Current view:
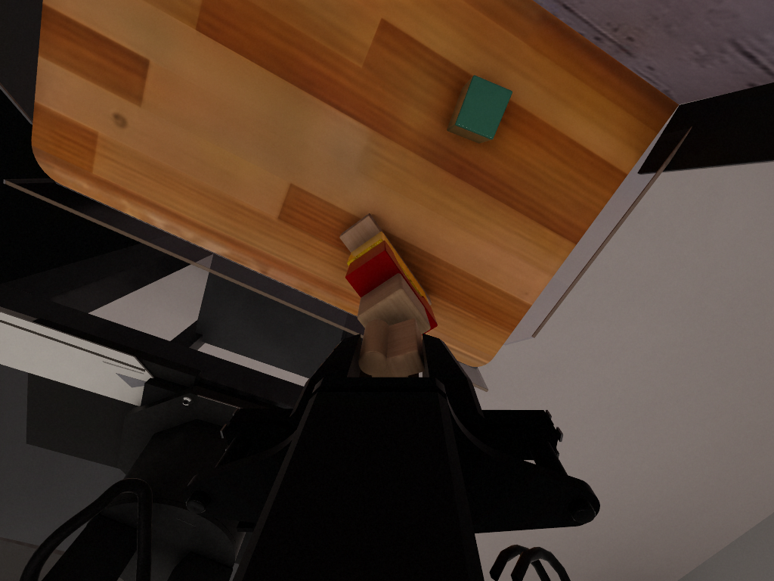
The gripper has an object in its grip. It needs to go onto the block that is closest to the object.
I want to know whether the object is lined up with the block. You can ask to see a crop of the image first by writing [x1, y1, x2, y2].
[320, 250, 460, 390]
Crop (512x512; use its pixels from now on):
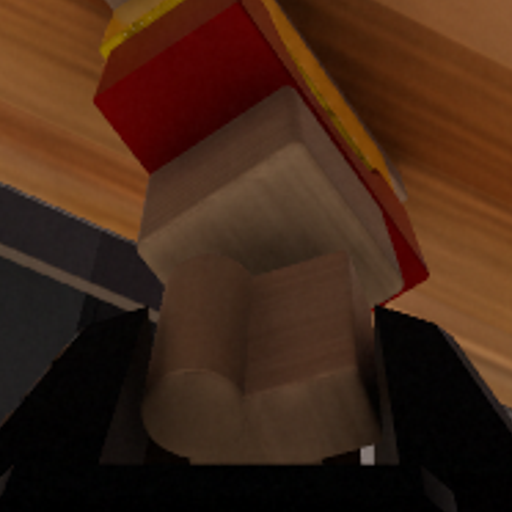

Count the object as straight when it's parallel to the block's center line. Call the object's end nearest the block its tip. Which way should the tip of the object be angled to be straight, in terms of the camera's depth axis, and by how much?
Away from the camera, 4°

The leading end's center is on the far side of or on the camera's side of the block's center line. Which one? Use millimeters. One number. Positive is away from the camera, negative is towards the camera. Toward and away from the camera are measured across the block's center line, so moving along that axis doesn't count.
2.3

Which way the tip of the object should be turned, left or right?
It should be turned to the left.

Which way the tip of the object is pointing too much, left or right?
It points too much to the right.
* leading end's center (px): (265, 337)
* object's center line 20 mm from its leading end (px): (261, 435)
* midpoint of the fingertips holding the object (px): (263, 393)
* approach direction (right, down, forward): [-0.01, -0.36, 0.93]
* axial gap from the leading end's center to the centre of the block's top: 14.7 mm
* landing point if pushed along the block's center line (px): (263, 285)
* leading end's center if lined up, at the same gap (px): (274, 322)
